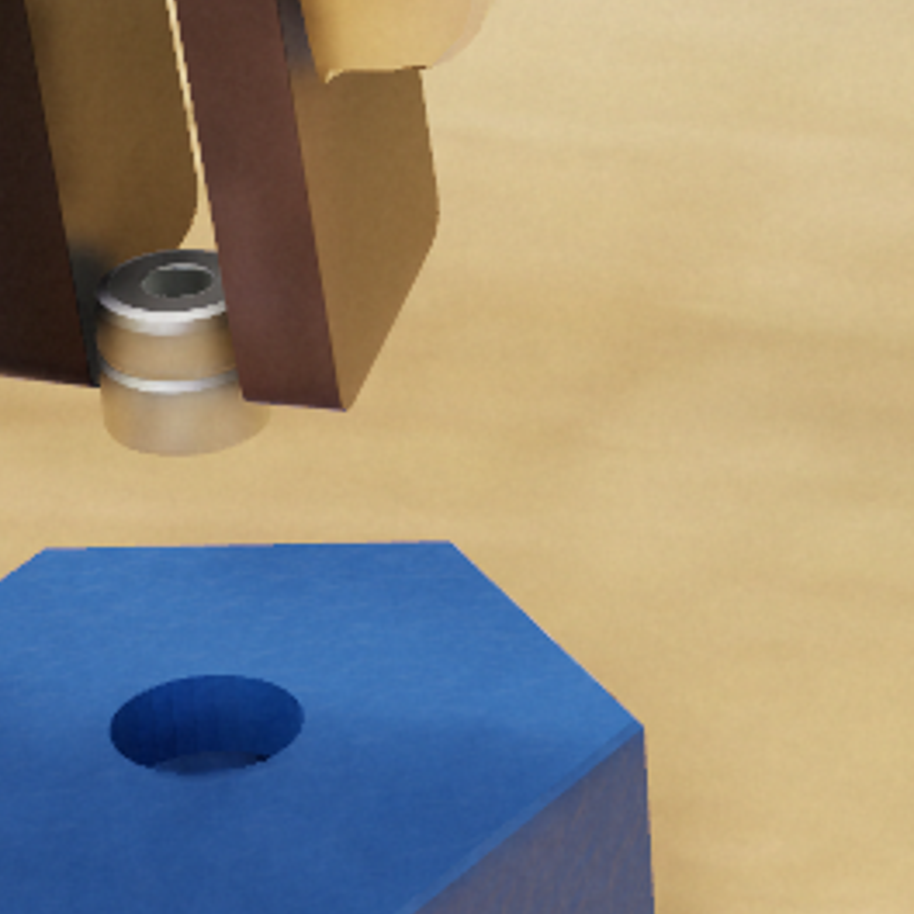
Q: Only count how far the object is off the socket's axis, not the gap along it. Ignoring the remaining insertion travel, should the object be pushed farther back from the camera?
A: Yes.

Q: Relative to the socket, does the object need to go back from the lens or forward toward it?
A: Back from the lens, 3 mm.

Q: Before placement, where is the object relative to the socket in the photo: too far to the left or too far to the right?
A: It's too far to the right.
